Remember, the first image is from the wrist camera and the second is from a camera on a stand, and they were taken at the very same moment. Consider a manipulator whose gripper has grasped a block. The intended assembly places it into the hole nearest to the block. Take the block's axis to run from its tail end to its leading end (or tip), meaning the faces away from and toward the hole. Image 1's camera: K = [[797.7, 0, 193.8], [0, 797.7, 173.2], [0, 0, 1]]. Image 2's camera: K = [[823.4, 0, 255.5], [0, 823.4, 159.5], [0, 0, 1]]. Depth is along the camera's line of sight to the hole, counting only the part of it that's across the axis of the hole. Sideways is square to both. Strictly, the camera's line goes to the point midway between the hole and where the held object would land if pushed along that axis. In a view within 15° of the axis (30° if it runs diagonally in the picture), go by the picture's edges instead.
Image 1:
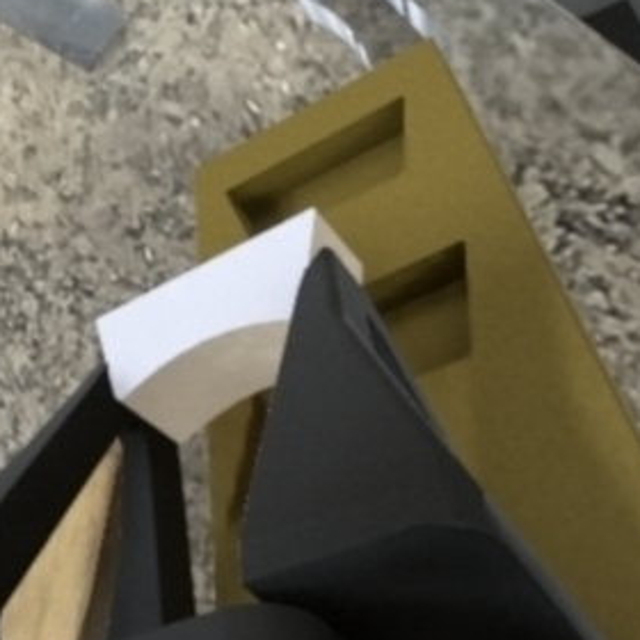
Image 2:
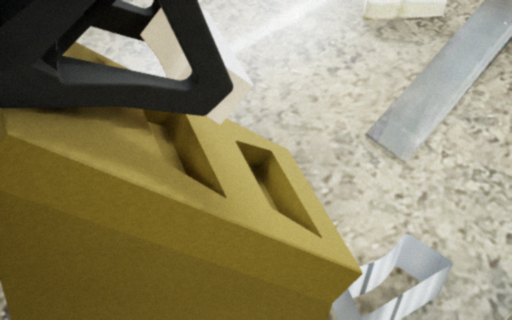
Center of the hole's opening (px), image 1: [357, 341]
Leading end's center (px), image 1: [257, 361]
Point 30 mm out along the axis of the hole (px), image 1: [278, 255]
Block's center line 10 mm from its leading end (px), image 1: [227, 333]
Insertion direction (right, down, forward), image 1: [0.57, 0.62, 0.54]
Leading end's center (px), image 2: [176, 73]
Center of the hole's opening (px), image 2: [176, 137]
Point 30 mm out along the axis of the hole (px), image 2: [231, 74]
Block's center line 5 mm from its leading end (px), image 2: [184, 62]
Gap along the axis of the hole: 1.54 cm
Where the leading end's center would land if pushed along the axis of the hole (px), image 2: [149, 105]
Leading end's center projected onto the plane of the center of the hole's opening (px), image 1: [299, 399]

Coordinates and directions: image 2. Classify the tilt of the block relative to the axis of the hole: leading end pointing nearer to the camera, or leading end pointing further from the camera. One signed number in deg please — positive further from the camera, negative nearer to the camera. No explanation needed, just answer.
0.0

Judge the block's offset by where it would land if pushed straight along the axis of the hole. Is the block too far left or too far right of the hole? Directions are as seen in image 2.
left

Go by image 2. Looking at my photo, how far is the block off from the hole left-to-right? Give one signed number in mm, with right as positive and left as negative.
-14.3 mm

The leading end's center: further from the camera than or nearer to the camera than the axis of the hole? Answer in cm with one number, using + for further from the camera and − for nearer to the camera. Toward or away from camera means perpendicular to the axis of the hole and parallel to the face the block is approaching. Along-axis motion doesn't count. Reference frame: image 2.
0.72

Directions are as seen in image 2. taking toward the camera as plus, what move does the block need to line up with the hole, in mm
+7.2 mm
